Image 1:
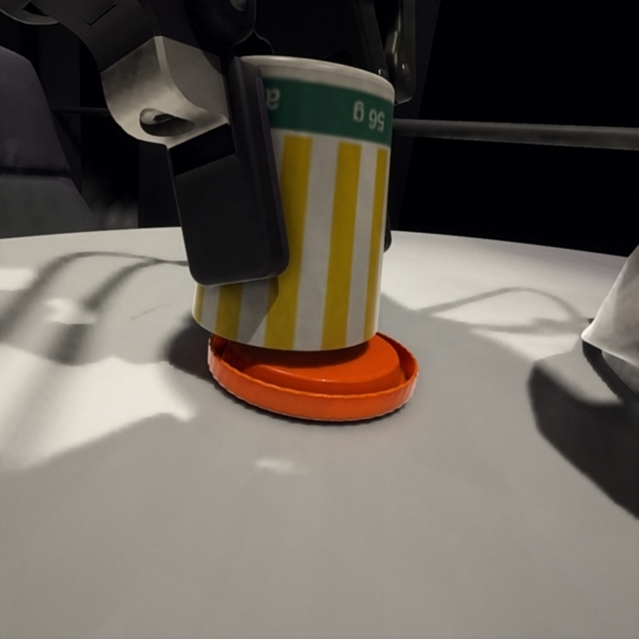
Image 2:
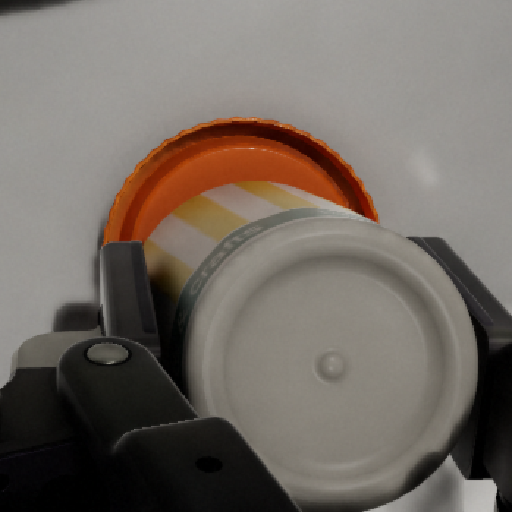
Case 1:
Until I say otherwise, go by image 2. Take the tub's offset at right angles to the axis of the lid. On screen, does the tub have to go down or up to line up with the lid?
Up
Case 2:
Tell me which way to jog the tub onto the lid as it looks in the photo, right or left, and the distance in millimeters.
Left, 1.0 millimeters
